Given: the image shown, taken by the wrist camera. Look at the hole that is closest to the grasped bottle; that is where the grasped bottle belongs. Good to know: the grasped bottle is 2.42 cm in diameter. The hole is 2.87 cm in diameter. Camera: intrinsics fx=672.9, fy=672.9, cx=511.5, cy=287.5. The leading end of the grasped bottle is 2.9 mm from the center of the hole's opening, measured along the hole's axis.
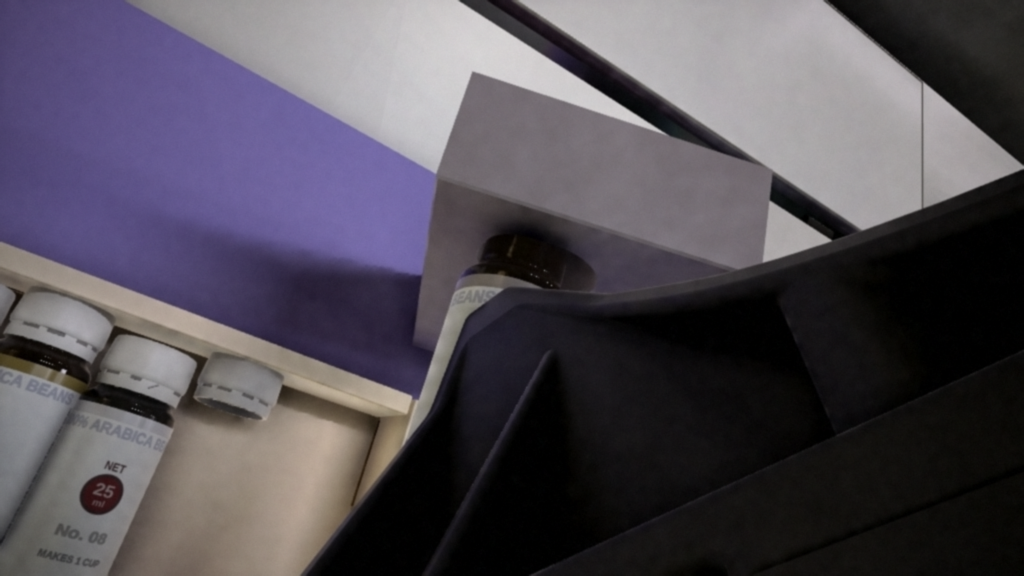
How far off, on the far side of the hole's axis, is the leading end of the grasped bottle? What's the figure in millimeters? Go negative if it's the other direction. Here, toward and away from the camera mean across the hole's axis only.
-11.1
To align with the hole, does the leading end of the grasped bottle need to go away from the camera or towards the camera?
Away
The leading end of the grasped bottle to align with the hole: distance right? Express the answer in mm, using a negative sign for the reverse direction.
3.2
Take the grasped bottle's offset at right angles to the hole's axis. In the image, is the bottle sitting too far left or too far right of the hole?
Left
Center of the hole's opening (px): (536, 269)
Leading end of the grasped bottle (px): (524, 256)
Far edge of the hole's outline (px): (529, 293)
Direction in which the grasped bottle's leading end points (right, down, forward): [0.26, -0.88, 0.39]
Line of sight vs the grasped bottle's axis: 64°
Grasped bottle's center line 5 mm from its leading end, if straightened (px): (519, 276)
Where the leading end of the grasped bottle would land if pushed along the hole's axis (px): (528, 244)
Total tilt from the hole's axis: 1°
